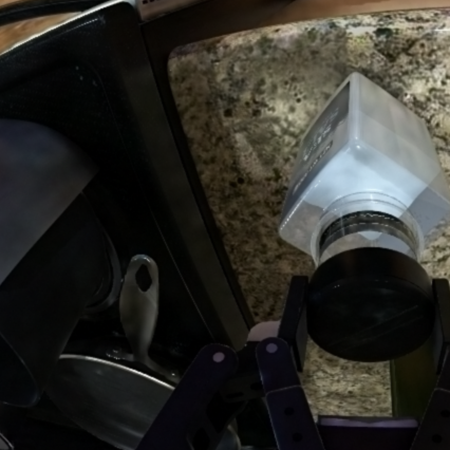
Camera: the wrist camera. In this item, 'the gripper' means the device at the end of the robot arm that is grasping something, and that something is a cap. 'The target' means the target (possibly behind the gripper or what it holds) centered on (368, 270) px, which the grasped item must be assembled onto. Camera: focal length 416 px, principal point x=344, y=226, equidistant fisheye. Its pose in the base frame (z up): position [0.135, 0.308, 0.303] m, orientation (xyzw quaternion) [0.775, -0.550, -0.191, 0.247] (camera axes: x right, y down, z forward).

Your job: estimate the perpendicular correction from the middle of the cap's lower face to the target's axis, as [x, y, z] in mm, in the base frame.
[2.7, 1.8, 0.0]

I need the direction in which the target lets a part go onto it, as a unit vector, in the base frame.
[0.00, 0.00, -1.00]

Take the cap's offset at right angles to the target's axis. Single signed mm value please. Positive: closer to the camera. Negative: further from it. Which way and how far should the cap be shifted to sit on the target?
3.2

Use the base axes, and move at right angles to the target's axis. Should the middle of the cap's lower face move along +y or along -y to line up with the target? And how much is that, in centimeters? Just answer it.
0.18 cm +y
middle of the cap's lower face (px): x=370, y=293
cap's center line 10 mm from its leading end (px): x=370, y=310
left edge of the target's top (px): x=315, y=272
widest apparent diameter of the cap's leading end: 123 px
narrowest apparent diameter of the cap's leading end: 85 px
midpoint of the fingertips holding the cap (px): x=370, y=288
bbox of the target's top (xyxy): [315, 228, 421, 306]
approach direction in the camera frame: [0.02, -0.59, 0.80]
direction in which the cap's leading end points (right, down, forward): [0.04, -0.60, 0.80]
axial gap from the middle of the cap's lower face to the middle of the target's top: 1.12 cm
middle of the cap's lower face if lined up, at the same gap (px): x=368, y=288
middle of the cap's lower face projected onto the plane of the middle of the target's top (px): x=369, y=275
